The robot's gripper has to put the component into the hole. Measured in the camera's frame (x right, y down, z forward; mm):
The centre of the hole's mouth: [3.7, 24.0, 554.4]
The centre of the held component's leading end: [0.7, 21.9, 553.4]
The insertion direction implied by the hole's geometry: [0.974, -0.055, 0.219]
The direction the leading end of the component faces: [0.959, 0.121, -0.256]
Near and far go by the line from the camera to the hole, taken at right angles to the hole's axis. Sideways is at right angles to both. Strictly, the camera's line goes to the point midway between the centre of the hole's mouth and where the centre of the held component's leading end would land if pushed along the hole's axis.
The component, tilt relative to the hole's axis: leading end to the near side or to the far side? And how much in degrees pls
near side, 27°
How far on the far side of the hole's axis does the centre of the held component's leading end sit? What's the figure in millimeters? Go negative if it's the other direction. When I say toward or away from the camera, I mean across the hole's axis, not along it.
-0.4
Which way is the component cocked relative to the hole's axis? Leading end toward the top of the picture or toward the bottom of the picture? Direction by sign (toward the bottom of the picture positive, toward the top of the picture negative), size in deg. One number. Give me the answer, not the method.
11
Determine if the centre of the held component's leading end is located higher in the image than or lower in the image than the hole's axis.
higher
